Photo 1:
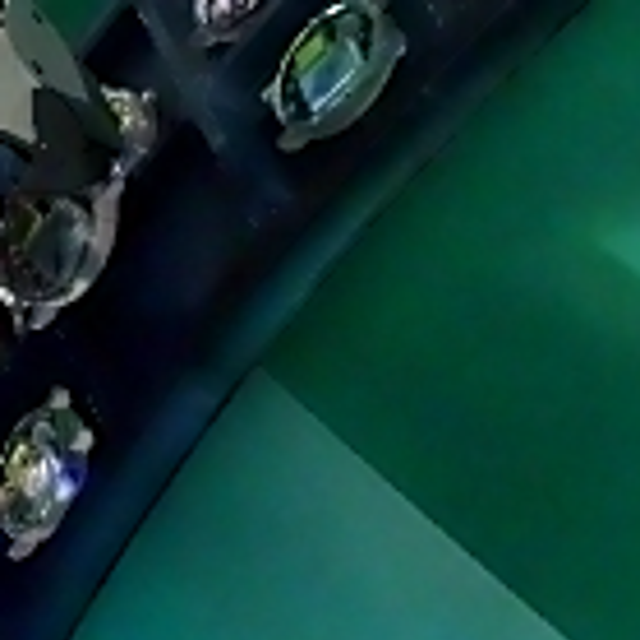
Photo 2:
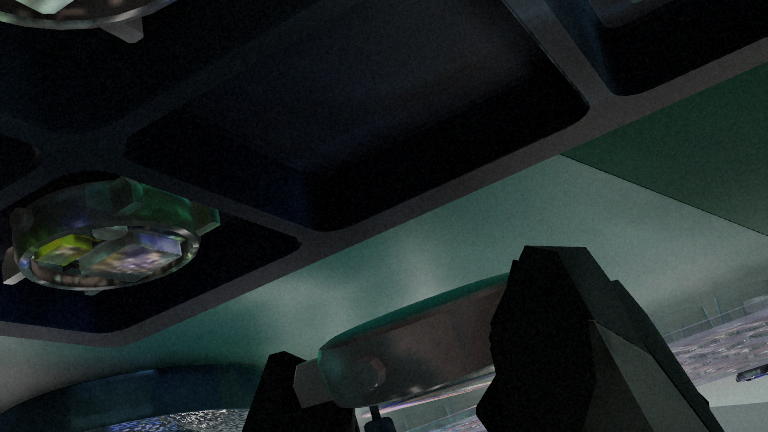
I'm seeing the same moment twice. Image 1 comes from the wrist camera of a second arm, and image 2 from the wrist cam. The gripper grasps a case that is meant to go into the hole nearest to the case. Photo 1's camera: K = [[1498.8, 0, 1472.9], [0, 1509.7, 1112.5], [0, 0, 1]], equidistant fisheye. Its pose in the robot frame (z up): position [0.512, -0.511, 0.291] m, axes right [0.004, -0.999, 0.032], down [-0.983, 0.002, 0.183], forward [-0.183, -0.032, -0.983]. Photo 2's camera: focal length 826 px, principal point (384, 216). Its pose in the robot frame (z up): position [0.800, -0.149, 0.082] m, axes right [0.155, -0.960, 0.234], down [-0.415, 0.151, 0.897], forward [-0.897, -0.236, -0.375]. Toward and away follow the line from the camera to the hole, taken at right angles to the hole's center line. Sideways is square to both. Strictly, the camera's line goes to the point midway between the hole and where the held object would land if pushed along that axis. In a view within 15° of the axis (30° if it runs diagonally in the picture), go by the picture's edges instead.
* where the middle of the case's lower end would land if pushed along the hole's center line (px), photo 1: (150, 263)
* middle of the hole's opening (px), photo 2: (376, 130)
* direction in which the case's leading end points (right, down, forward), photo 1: [-0.20, -0.45, 0.87]
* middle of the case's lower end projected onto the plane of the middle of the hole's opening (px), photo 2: (376, 129)
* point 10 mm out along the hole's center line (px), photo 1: (125, 254)
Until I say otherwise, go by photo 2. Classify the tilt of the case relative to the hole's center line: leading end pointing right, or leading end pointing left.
left
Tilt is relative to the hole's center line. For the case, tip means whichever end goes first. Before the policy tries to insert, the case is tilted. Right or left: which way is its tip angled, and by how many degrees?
Left, 5 degrees
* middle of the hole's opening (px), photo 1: (150, 263)
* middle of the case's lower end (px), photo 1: (68, 232)
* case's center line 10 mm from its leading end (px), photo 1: (44, 231)
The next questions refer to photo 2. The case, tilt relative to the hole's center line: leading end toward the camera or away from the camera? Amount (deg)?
toward, 19°
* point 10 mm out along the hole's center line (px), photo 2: (390, 181)
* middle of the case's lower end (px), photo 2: (423, 305)
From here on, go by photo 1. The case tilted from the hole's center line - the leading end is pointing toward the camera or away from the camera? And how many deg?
away, 17°
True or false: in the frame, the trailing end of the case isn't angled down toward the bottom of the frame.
False
